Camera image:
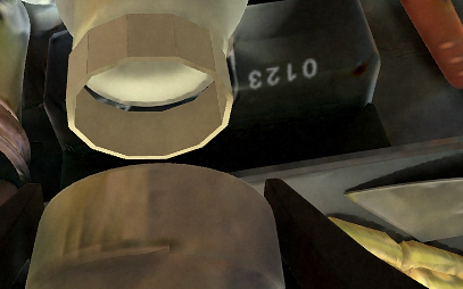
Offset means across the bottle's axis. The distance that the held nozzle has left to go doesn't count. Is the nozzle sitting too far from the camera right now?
No

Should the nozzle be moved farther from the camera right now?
Yes

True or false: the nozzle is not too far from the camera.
True

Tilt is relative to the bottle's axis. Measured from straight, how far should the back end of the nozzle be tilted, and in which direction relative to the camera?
5.3°, away from the camera

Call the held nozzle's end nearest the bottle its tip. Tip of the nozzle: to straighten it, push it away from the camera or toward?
Toward
